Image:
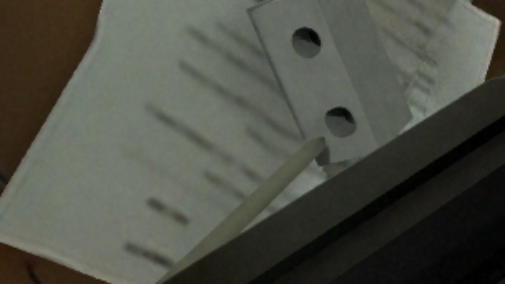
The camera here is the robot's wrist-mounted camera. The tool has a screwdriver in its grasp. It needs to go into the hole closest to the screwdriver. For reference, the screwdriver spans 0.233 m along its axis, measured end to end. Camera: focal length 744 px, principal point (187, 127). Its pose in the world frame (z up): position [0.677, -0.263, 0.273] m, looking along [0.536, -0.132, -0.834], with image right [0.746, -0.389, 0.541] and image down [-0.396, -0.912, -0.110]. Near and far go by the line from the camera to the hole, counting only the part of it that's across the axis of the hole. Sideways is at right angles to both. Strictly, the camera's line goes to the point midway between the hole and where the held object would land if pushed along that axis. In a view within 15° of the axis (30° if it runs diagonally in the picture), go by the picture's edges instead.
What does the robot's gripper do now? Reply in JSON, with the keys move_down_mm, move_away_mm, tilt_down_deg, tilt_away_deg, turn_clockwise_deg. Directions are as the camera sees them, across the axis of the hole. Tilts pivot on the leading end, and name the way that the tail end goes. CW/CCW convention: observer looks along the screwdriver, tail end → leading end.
{"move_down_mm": -0.1, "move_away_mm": -4.3, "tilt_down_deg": -1, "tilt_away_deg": 1, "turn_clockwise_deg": 0}

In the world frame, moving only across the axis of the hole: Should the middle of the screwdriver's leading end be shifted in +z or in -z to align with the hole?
+z

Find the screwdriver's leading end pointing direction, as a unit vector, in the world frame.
[0.95, 0.04, -0.30]

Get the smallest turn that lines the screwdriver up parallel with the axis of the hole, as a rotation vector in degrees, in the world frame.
[0, -2, 0]

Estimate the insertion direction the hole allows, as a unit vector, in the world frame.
[0.96, 0.03, -0.27]

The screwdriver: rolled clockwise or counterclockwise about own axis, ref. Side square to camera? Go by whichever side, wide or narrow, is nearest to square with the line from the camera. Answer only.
Clockwise

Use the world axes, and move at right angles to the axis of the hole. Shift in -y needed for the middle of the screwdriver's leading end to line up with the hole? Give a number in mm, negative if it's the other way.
-1.9

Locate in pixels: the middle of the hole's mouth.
(340, 122)

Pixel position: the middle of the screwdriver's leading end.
(323, 138)

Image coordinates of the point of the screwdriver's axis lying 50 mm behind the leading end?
(253, 206)

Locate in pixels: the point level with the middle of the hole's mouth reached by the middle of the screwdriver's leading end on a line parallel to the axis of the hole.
(332, 129)
